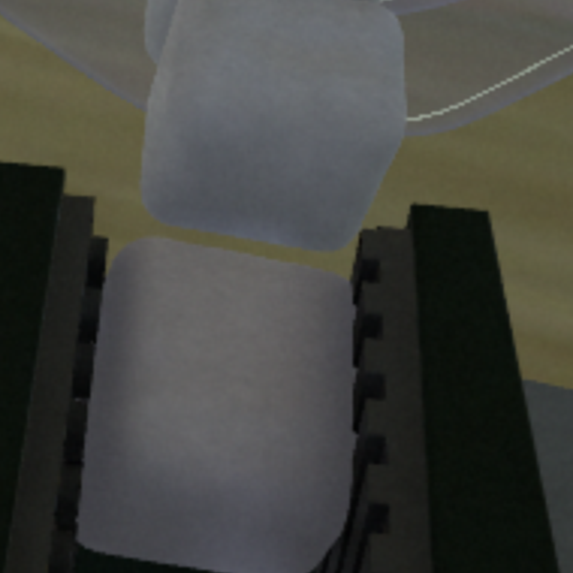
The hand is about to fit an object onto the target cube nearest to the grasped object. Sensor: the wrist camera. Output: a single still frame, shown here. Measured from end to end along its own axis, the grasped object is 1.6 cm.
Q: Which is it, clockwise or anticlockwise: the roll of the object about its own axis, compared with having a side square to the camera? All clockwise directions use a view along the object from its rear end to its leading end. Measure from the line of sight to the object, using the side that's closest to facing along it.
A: Clockwise

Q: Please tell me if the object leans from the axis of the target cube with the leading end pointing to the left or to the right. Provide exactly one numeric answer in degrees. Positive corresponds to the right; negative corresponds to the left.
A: 0.5

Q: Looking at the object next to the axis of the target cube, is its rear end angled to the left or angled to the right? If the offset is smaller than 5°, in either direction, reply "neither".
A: neither

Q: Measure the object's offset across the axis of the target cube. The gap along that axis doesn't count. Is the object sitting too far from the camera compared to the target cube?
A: No

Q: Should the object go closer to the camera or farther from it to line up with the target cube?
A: Farther

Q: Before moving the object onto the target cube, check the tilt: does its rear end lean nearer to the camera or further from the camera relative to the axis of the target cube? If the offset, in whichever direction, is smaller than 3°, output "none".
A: none

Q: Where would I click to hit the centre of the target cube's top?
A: [268, 187]

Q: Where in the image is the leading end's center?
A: [224, 292]

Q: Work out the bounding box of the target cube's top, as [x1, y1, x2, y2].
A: [139, 100, 407, 267]

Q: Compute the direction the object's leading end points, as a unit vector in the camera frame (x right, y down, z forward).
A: [0.06, -0.69, 0.72]

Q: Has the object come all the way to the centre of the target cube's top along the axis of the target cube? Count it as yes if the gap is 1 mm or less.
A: No

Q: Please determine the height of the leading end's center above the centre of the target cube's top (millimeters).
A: 10.1

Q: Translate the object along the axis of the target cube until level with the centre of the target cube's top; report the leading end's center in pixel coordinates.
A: [230, 165]
